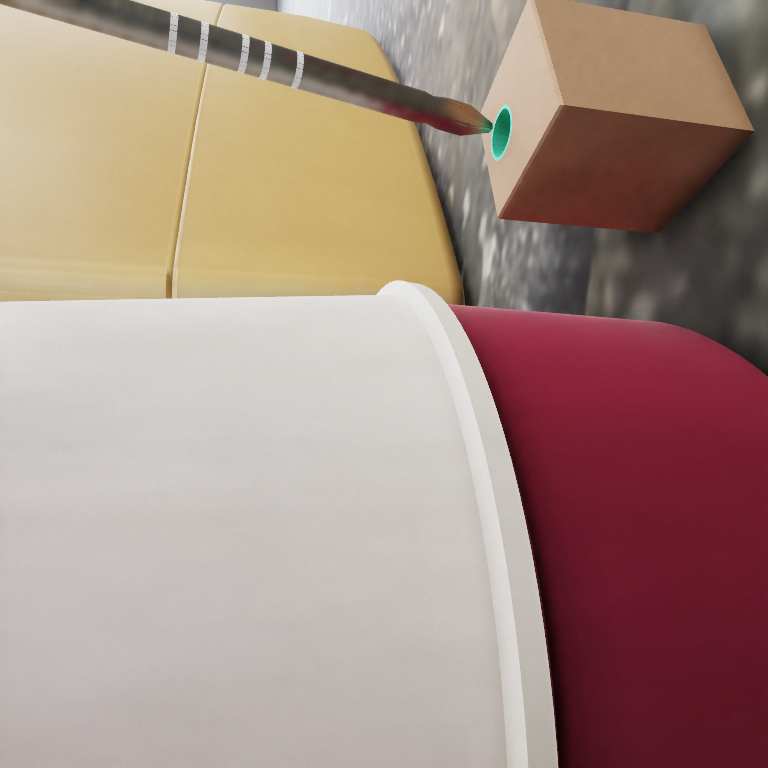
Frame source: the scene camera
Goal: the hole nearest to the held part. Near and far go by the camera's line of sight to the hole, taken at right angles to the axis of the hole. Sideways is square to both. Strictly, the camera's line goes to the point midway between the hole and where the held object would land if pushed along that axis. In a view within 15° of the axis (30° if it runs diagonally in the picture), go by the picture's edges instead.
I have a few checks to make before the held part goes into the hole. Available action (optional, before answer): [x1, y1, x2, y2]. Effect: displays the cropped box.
[400, 60, 540, 200]
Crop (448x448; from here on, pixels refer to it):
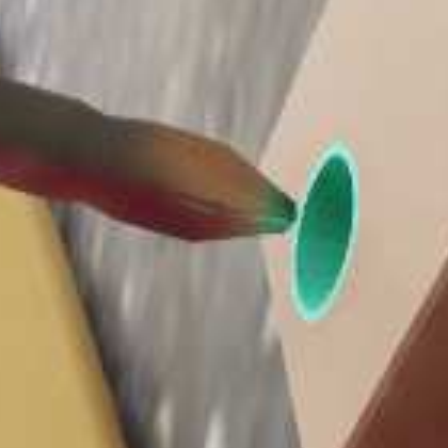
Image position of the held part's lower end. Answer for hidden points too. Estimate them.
[296, 220]
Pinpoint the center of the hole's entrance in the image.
[323, 234]
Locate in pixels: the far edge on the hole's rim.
[297, 230]
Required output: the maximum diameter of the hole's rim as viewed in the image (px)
160
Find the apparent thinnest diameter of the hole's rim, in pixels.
53
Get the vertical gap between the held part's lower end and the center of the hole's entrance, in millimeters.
1.8
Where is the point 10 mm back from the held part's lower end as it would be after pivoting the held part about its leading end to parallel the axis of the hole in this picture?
[158, 202]
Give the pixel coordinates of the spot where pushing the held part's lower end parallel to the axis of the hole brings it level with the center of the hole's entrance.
[321, 223]
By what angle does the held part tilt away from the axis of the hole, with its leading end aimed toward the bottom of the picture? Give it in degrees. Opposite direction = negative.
7.5
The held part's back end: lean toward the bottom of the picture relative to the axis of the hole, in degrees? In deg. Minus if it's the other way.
-7.5
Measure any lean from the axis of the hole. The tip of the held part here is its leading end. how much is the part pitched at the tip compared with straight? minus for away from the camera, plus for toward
-9.6°
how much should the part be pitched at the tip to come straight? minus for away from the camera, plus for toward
+9.6°
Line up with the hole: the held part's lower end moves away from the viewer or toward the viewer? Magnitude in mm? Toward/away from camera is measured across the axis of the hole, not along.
0.8 mm toward
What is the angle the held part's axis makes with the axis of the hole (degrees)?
12.2
